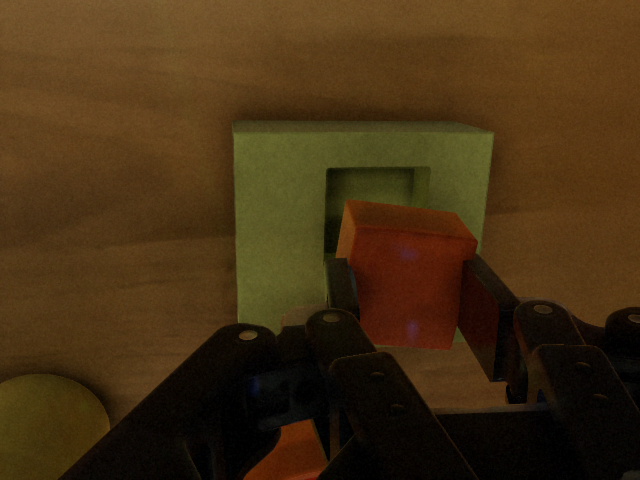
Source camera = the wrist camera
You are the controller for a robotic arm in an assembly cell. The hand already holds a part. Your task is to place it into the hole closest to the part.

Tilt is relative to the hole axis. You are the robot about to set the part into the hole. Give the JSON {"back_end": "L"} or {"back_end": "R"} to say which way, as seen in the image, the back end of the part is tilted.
{"back_end": "L"}

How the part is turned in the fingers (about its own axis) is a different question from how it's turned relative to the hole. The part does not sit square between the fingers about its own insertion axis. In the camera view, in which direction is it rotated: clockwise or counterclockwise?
Clockwise

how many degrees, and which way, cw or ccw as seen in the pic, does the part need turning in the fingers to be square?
10° ccw

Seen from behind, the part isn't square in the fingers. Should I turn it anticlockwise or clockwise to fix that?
anticlockwise

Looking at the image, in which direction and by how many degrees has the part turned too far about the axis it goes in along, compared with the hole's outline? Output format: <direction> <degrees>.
clockwise 7

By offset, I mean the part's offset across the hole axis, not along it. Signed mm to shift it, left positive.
0.9 mm

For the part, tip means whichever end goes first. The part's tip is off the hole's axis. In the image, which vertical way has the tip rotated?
Up

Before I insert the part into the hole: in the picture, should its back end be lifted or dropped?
Lifted

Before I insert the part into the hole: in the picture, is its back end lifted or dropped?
Dropped

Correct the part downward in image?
No

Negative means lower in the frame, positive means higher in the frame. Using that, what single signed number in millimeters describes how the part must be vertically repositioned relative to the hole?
+8.6 mm
